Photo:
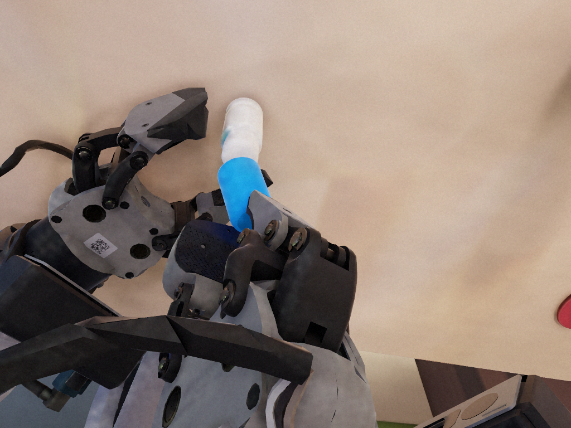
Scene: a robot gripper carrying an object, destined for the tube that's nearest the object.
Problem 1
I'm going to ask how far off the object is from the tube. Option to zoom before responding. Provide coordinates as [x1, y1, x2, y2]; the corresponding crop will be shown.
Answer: [180, 120, 280, 220]
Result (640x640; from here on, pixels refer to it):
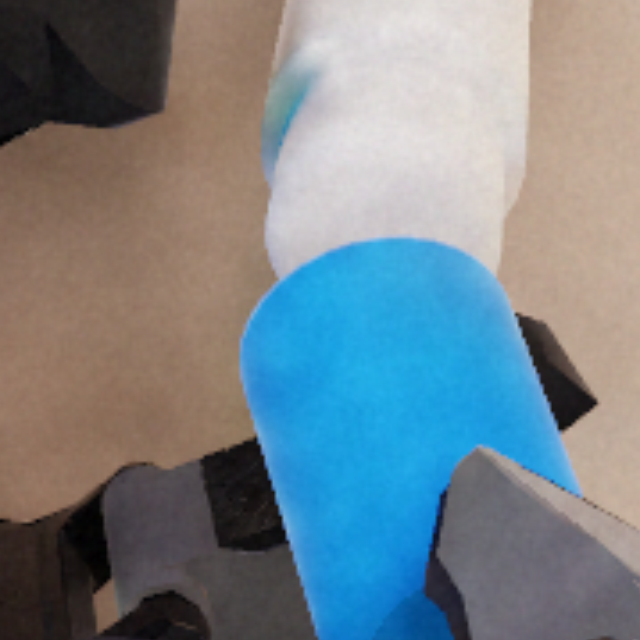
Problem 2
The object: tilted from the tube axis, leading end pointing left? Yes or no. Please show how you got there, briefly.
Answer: Leading end at (376, 342)
20 mm back along its center line: (430, 501)
If it were straight, that would be at (362, 476)
The difference has a component of 70.3 px right
At about 12.1 px/mm, that's 70.3 / 12.1 = 5.8 mm
Its back end leans asin(5.8 / 20) = 17° that way, so its leading end points left
Answer: Yes
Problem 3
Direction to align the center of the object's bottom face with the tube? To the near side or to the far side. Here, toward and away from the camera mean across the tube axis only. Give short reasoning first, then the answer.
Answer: Leading end at (376, 342), tube at (383, 246)
Gap along the axis ≈ 13.5 mm
Pushed straight on, it lands at (385, 262)
Its miss has a component of 15.5 px to the far side
Scale that way ≈ 9.19 px/mm
Offset = 15.5 / 9.19 = 1.7 mm
Answer: Near side
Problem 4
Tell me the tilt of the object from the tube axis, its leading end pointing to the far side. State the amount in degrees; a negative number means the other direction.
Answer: -8
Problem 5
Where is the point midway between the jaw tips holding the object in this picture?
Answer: (470, 581)
